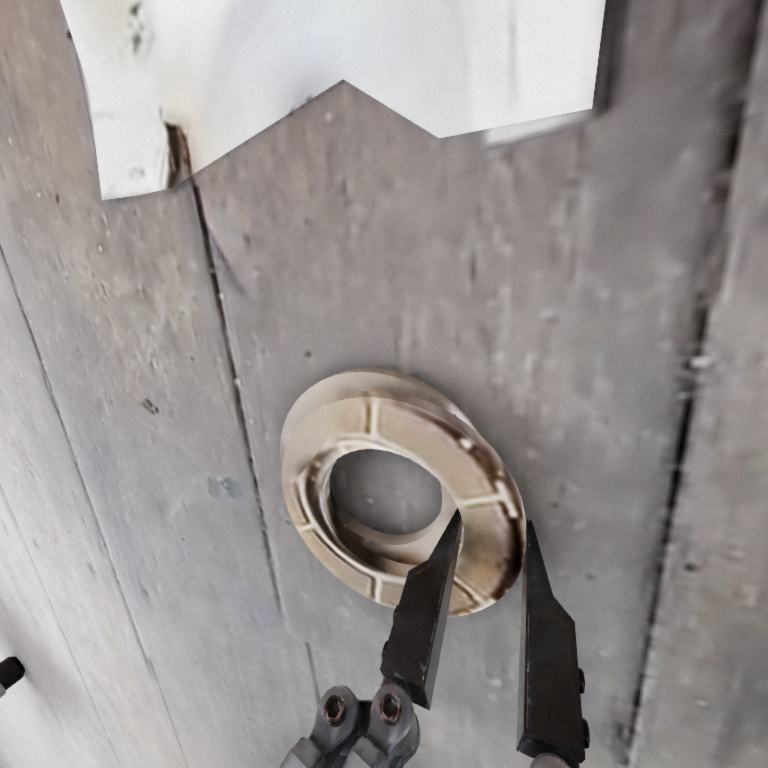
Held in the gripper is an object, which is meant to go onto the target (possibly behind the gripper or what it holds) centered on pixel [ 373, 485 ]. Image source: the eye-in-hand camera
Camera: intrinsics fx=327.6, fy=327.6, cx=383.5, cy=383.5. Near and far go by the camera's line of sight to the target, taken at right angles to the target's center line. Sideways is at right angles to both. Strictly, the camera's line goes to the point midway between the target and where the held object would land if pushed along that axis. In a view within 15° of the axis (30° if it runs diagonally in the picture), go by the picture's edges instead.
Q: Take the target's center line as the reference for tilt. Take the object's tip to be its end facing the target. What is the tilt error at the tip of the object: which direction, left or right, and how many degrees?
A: Left, 2°

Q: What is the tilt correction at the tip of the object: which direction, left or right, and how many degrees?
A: Right, 2°

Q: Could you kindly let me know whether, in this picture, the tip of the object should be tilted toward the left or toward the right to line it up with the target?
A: The tip should be tilted toward the right.

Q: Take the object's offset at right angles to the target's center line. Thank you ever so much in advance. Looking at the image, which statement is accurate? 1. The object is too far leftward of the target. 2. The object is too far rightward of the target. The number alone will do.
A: 2

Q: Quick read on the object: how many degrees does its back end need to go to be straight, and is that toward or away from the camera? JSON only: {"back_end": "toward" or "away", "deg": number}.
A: {"back_end": "toward", "deg": 2}

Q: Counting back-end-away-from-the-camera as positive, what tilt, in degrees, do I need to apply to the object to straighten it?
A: -2 degrees
